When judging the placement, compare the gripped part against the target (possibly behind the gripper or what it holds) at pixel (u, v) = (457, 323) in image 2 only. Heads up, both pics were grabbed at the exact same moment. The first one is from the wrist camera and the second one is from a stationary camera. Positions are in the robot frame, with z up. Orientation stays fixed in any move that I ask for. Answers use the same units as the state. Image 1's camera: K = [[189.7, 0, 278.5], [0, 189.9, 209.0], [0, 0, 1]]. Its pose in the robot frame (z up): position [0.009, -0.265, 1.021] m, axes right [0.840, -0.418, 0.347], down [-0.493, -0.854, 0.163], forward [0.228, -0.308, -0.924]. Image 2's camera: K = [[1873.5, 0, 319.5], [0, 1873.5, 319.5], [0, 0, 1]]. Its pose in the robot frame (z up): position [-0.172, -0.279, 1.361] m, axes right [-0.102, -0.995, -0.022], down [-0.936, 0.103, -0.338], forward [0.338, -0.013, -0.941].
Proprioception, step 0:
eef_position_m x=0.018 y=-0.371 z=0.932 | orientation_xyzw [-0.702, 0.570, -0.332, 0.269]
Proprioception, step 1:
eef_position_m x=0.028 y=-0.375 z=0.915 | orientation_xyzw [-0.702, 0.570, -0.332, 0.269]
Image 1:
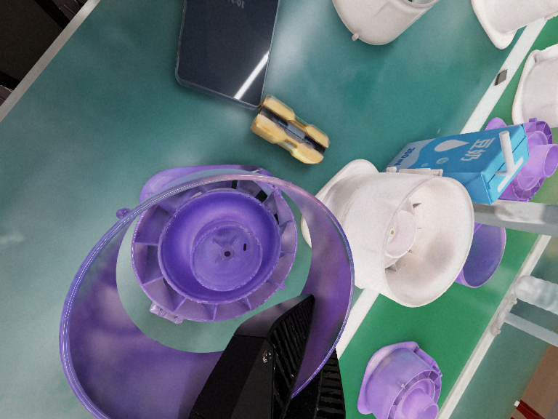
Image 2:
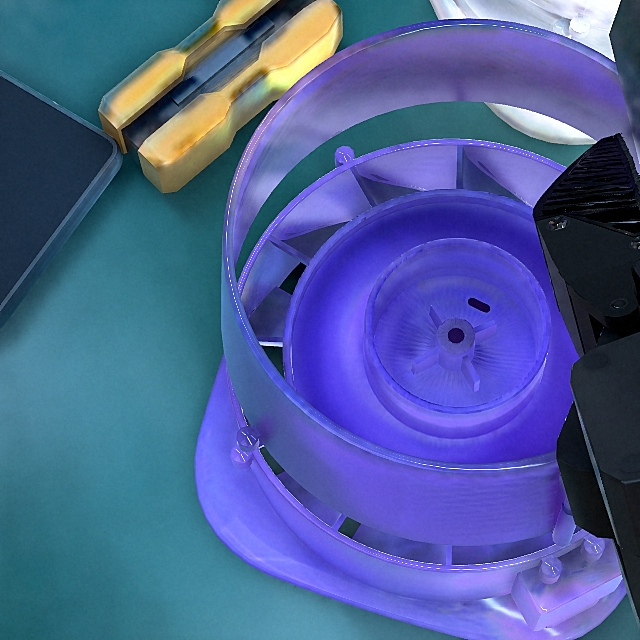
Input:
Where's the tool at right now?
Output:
x=0.028 y=-0.375 z=0.915

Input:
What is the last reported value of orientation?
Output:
[-0.702, 0.570, -0.332, 0.269]

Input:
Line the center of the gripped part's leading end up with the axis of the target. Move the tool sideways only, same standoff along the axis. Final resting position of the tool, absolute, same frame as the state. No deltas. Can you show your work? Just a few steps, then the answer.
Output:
Now at x=0.028 y=-0.375 z=0.915
Move by x=0.000 y=0.001 z=0.000
x: 0.028 + 0.000 = 0.028
y: -0.375 + 0.001 = -0.374
z: 0.915 + 0.000 = 0.915
Final answer: x=0.028 y=-0.374 z=0.915
